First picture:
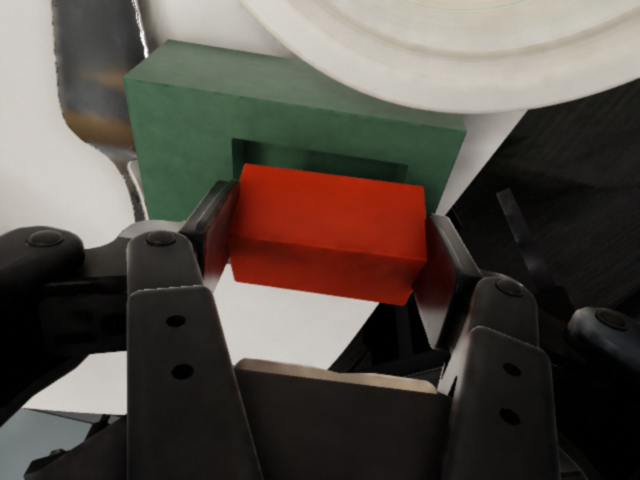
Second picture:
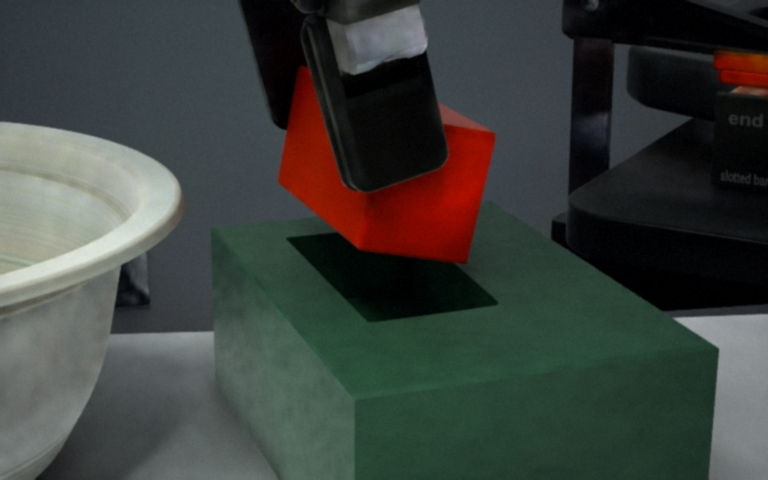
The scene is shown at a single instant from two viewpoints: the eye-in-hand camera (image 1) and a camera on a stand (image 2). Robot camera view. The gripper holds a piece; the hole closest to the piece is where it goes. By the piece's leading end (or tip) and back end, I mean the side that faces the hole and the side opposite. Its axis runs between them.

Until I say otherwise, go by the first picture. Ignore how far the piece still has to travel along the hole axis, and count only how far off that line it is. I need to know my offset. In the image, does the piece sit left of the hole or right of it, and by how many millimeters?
Right of it, 5.8 mm
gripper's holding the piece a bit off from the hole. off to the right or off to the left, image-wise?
to the right
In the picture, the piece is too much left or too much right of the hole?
Too much right
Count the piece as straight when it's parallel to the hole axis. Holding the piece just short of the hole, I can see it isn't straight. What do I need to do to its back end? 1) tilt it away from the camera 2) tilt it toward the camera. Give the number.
2
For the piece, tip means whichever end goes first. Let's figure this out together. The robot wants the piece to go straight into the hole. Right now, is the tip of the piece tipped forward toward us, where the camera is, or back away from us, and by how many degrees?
Forward toward us, 13 degrees.
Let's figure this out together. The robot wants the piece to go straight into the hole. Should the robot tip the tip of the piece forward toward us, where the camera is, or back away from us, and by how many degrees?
Back away from us, 13 degrees.
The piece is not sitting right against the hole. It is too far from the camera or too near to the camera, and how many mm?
Too near to the camera, by 2.7 mm.
